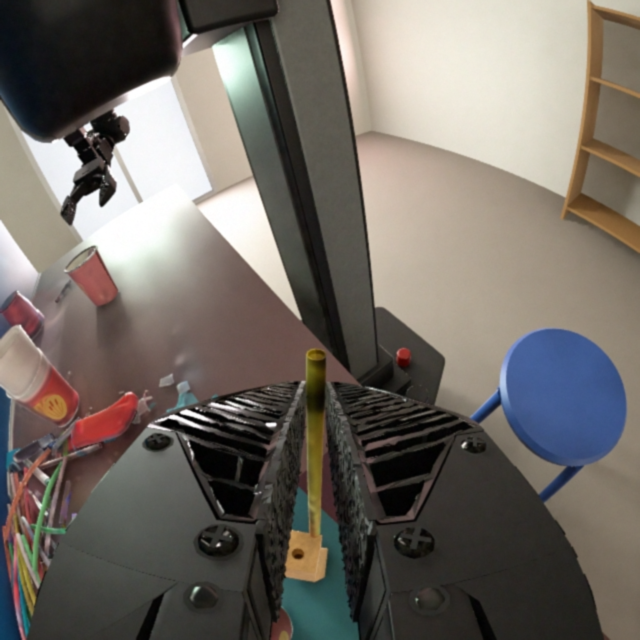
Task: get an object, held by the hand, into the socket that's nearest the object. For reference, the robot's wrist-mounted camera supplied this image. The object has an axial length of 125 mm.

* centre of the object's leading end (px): [314, 533]
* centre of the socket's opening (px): [297, 553]
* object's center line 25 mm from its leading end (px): [314, 515]
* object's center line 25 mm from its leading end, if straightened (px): [315, 519]
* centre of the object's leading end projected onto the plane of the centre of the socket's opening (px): [314, 536]
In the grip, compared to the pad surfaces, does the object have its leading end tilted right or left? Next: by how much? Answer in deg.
0 deg
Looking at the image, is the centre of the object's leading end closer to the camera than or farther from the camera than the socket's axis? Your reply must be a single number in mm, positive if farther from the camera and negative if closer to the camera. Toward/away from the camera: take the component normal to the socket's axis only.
11
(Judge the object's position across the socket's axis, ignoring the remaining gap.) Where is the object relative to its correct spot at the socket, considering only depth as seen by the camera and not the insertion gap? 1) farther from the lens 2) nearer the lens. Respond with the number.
1
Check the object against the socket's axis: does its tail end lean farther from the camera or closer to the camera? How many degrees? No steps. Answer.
5 deg farther
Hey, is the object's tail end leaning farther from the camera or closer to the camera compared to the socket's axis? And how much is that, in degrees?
5 deg farther
